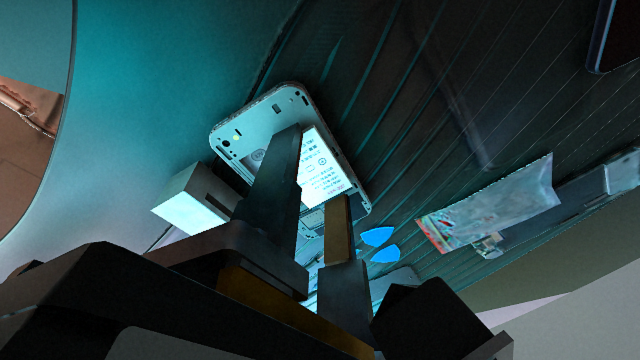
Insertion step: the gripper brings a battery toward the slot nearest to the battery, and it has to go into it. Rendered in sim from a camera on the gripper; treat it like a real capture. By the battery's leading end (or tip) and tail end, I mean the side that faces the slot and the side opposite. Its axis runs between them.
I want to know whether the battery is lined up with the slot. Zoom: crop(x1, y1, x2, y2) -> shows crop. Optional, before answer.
crop(150, 100, 350, 300)
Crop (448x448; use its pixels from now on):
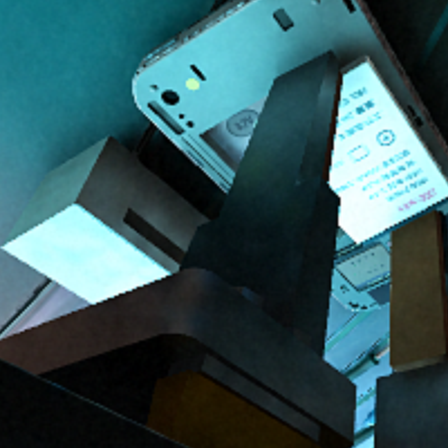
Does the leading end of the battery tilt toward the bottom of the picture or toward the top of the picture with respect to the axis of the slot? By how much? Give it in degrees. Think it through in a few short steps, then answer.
Leading end at (311,190)
30 mm back along its center line: (405,137)
If it were straight, that would be at (406,140)
The difference has a component of 2.9 px toward the top of the picture
At about 3.78 px/mm, that's 2.9 / 3.78 = 0.8 mm
Its tail end leans asin(0.8 / 30) = 2° that way, so its leading end points toward the bottom of the picture
Answer: down, 2°
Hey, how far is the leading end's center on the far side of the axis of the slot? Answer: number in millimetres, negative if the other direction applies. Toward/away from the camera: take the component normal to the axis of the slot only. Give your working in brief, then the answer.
Leading end at (311,190), slot at (197,269)
Gap along the axis ≈ 39.2 mm
Pushed straight in, it lands at (199,249)
Its miss has a component of 11.9 px further from the camera
Scale that way ≈ 2.05 px/mm
Offset = 11.9 / 2.05 = 5.8 mm
Answer: 5.8
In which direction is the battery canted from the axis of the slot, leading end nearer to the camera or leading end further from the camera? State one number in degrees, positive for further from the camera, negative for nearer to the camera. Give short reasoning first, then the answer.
If it were straight, the battery would be seen about 70° from end-on
It's seen about 71° from end-on
Its tail end leans 71 - 70 = 1° further from the camera, so its leading end points nearer to the camera
Answer: -1
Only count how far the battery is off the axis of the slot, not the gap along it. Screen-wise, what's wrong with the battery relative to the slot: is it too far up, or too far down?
It's too far up on the screen.
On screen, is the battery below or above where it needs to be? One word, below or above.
above
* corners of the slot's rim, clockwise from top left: (128,206), (255,307), (254,321), (122,221)
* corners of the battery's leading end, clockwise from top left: (253,121), (358,238), (360,248), (252,130)
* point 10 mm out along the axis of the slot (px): (225,255)
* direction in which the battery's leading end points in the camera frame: [-0.86, 0.47, 0.21]
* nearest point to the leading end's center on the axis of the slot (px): (313,209)
